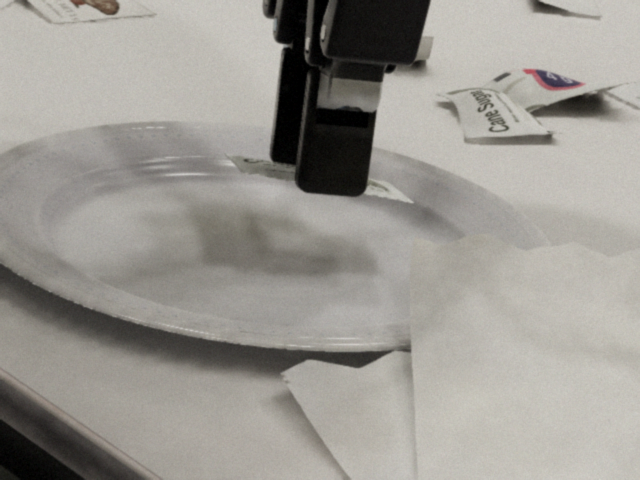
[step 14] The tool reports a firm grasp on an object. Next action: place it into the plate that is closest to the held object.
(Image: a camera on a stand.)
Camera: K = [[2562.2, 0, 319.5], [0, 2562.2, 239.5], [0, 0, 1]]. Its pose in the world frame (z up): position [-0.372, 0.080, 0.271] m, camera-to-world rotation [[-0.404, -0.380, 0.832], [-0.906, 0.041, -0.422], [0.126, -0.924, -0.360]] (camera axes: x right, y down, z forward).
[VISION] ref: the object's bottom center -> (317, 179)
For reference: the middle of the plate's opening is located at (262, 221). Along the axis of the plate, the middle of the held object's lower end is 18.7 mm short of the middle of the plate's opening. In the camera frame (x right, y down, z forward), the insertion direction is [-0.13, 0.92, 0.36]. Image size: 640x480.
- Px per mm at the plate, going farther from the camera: 1.1
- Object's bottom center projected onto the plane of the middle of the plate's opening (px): (309, 234)
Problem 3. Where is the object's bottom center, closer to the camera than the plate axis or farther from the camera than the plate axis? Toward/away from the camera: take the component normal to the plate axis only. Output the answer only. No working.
Closer
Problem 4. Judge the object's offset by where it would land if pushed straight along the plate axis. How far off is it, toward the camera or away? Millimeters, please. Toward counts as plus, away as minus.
+6.1 mm
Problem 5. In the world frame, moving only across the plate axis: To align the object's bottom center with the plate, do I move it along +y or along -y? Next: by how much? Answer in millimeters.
+y, 11.0 mm
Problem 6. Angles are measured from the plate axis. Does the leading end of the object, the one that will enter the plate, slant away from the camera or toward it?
toward
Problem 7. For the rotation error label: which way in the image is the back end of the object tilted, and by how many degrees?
Right, 4.4°
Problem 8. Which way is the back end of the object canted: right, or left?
It's canted right.
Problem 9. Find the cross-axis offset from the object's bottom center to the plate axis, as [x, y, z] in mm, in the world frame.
[12.2, 11.0, 0.0]
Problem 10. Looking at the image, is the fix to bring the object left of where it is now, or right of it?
The fix is to bring it left.
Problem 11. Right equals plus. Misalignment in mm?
15.3 mm
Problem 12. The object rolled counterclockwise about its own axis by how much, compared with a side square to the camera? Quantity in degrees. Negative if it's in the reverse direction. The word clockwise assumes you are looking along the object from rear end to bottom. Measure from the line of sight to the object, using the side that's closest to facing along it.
14.1
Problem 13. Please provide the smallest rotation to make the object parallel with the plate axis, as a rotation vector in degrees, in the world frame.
[-9, -9, 0]
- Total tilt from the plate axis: 13.1°
